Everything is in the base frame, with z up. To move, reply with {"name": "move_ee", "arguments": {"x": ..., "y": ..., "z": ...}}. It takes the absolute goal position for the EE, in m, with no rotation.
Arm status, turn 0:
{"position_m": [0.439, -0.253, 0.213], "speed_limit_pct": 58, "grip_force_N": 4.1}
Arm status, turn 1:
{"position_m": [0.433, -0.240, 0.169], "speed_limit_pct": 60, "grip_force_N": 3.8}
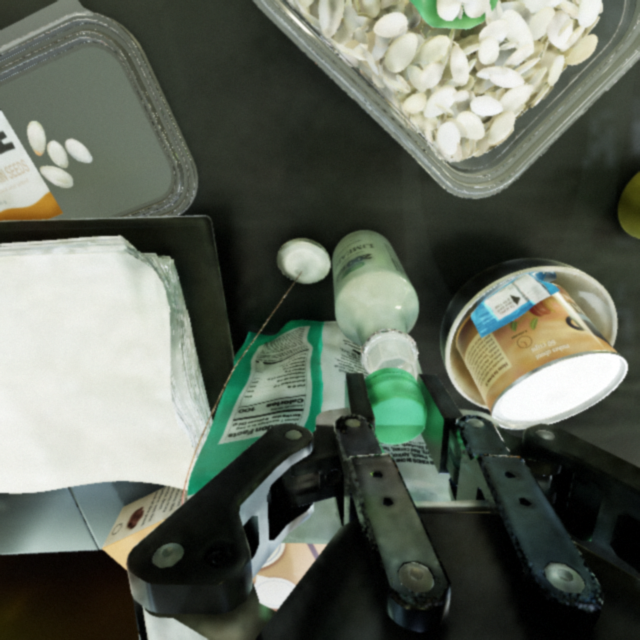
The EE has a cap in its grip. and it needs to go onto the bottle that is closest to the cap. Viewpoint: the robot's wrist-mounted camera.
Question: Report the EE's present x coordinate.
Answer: 0.433 m
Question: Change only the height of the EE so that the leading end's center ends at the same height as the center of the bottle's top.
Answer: {"name": "move_ee", "arguments": {"x": 0.433, "y": -0.240, "z": 0.162}}
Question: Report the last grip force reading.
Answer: 3.8 N
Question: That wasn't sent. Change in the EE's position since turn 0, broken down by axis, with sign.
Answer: [-0.006, 0.013, -0.044]
